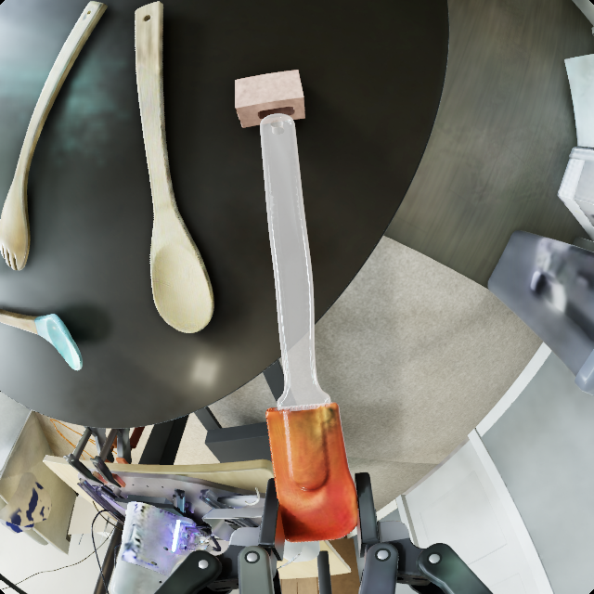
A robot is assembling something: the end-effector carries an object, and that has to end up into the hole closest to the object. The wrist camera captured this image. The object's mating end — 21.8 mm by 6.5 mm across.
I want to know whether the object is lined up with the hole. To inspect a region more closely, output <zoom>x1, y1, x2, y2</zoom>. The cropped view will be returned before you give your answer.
<zoom>200, 90, 340, 230</zoom>
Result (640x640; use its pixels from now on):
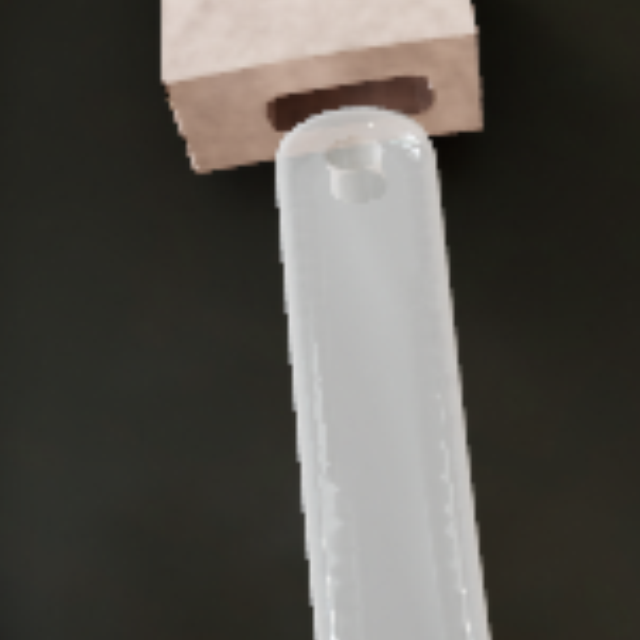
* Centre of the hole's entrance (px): (350, 104)
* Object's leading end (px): (350, 118)
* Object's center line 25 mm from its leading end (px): (363, 232)
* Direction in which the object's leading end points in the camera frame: [-0.11, -0.96, 0.26]
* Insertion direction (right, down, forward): [-0.12, -0.99, 0.12]
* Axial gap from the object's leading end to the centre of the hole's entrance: 2.9 mm
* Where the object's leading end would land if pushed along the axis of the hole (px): (349, 104)

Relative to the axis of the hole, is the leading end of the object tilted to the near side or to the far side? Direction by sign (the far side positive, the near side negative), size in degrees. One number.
+8.5

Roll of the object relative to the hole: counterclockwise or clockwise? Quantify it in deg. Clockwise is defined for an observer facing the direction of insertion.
3.2° clockwise

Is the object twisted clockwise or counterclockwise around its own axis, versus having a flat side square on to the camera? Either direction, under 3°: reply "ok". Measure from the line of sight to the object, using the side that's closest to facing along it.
ok
